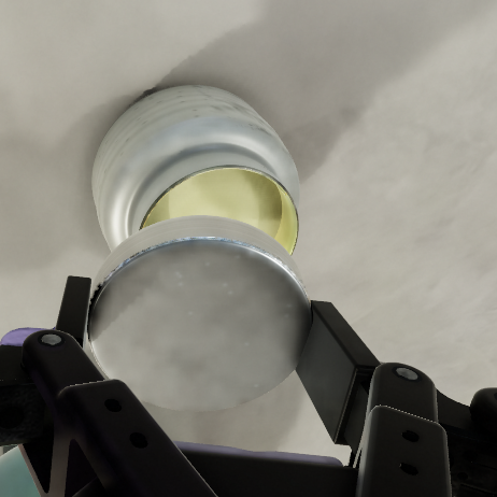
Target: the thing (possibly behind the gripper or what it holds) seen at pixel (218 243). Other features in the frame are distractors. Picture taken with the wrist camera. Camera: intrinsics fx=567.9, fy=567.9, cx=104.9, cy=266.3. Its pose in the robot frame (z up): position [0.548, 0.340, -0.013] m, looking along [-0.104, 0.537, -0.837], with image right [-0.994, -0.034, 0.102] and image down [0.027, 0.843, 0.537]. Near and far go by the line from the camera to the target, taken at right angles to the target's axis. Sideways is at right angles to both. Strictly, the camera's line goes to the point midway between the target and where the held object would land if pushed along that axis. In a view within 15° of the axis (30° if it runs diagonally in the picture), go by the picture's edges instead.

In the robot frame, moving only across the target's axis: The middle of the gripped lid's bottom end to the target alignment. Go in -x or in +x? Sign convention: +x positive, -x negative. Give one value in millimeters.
-16.6
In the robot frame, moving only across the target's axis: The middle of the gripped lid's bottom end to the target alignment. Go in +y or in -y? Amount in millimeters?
-y, 1.6 mm
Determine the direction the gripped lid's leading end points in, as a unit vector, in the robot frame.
[-0.17, -0.01, -0.99]
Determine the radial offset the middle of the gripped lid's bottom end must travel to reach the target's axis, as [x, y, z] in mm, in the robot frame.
[-16.6, -1.6, 0.0]
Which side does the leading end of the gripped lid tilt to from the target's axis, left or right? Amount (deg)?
Right, 9°
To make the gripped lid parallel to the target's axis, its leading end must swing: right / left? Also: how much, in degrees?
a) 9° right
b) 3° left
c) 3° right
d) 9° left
d
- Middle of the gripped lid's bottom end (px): [195, 308]
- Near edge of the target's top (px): [188, 174]
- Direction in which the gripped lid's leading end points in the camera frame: [0.07, -0.55, 0.83]
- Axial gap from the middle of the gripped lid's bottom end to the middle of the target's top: 35.4 mm
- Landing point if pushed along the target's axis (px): [171, 248]
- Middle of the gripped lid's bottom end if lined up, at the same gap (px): [249, 301]
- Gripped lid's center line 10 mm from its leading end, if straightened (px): [203, 328]
